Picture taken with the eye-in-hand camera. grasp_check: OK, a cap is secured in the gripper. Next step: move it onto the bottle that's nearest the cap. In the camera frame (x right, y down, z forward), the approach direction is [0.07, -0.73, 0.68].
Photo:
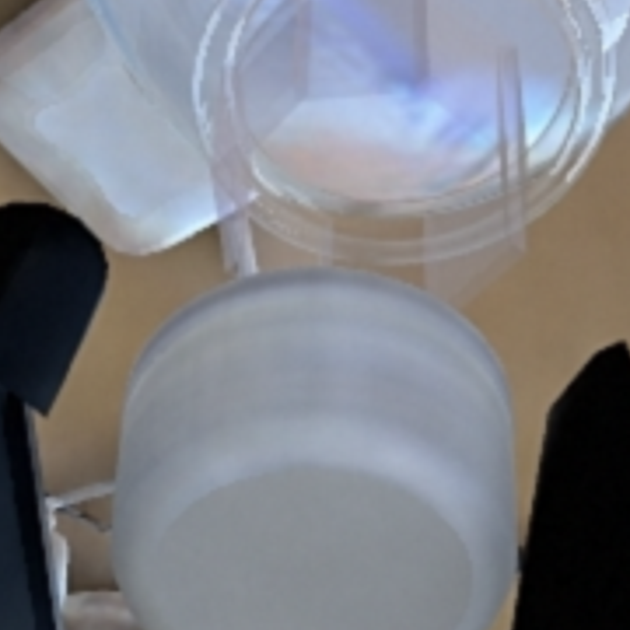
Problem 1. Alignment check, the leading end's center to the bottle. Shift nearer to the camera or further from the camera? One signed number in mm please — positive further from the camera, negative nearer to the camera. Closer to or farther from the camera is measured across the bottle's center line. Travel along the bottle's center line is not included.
-14.4
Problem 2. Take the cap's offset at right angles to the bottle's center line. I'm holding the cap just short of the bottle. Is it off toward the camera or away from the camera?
It's off away from the camera.
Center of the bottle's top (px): (369, 213)
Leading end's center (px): (316, 416)
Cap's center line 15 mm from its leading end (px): (311, 558)
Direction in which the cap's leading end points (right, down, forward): [0.07, -0.72, 0.69]
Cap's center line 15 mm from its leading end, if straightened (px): (311, 560)
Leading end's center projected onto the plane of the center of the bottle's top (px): (318, 359)
